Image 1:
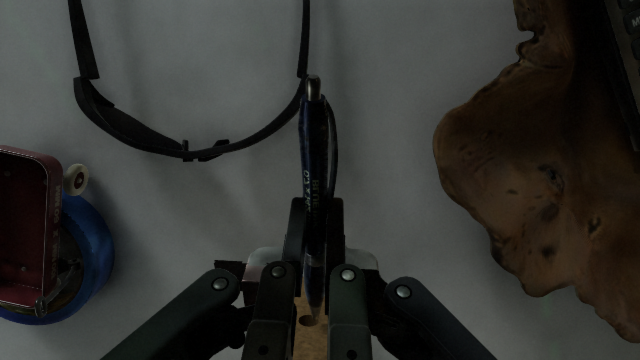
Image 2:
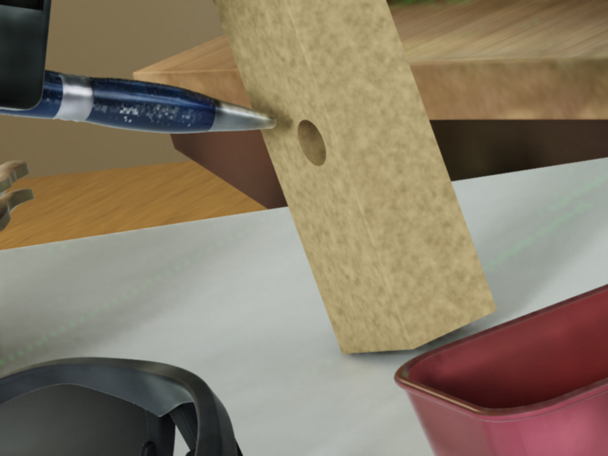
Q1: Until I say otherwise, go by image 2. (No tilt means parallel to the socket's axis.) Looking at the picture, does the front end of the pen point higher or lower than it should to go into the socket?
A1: lower

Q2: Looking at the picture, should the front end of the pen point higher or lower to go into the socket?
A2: higher

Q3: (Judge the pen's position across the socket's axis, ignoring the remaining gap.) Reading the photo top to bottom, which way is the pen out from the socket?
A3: Toward the top

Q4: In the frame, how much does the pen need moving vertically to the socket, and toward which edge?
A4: 7.9 mm, toward the bottom edge

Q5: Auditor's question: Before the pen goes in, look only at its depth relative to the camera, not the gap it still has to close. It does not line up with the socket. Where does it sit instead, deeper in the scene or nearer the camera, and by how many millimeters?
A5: Deeper in the scene, 2.6 mm

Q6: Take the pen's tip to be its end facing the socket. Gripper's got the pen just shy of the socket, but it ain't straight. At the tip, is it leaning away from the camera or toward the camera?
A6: Away
